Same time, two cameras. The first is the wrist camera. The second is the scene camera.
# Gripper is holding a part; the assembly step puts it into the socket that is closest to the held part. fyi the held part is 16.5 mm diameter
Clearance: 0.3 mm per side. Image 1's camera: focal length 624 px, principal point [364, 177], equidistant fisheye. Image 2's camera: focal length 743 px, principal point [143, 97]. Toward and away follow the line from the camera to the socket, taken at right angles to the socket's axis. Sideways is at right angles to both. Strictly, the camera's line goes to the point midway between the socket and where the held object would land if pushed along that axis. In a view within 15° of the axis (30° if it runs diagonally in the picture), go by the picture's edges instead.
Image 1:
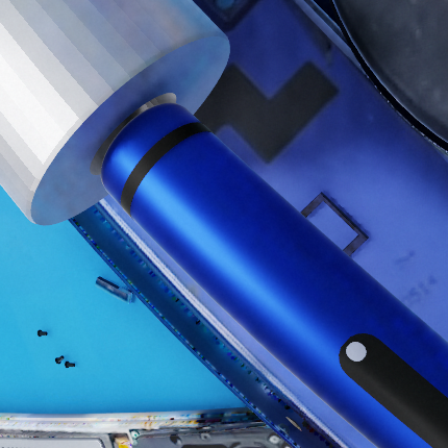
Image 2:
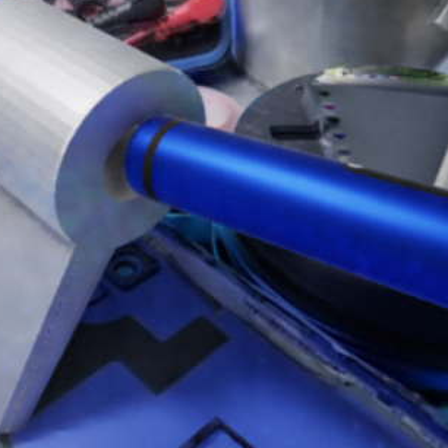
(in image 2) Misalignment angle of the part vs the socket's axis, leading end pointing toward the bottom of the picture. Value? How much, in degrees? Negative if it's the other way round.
12
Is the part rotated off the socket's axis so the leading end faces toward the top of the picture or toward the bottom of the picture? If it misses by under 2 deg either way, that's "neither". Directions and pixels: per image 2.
down
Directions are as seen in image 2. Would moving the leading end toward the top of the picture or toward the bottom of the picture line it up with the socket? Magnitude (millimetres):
2.7 mm down
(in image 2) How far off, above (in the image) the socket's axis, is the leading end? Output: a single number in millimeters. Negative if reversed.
2.7
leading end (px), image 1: [138, 142]
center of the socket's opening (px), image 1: [133, 134]
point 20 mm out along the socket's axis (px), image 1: [224, 232]
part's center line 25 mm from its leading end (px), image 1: [262, 261]
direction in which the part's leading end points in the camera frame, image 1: [-0.75, -0.64, 0.16]
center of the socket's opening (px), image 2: [136, 162]
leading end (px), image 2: [147, 153]
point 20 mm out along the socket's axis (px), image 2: [209, 211]
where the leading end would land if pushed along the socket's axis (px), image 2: [140, 148]
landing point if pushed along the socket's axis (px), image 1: [129, 131]
